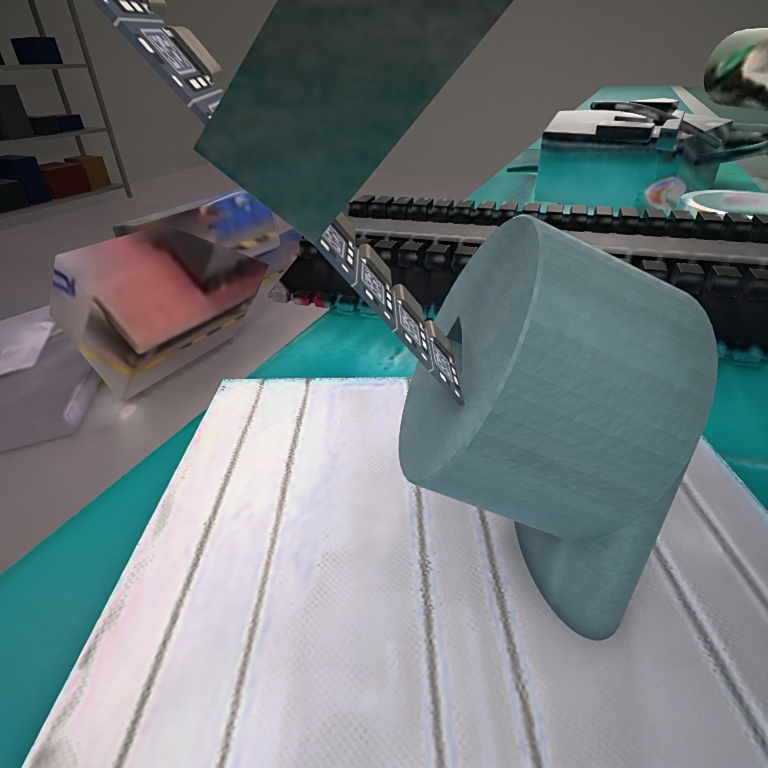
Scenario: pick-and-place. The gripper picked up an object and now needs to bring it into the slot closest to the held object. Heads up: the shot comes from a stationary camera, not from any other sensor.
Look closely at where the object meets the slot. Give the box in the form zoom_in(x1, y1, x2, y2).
zoom_in(200, 180, 530, 510)
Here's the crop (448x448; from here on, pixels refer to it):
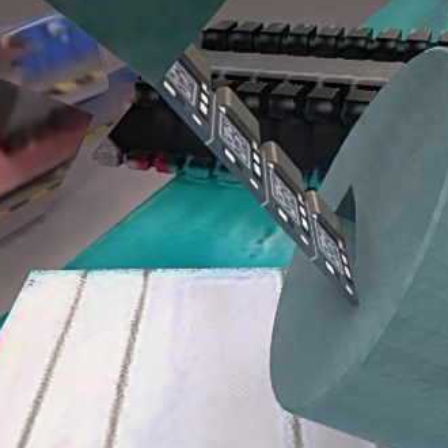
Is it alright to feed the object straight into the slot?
No. Swing the object's rear end 22.0° down in the image and 18.3° away from the camera, pivoting on its leading end. Move the object 5.6 mm up in the image and 11.8 mm away from the camera. Then slide it straight in.
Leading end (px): [347, 267]
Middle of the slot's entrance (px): [347, 229]
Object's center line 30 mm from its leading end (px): [223, 126]
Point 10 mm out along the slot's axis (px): [294, 207]
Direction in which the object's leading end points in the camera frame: [0.62, 0.62, 0.48]
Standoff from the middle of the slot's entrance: 1.1 mm
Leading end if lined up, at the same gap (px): [341, 226]
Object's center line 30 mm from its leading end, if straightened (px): [166, 192]
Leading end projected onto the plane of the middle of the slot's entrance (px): [353, 269]
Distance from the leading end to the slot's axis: 13.1 mm
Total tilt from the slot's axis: 28.4°
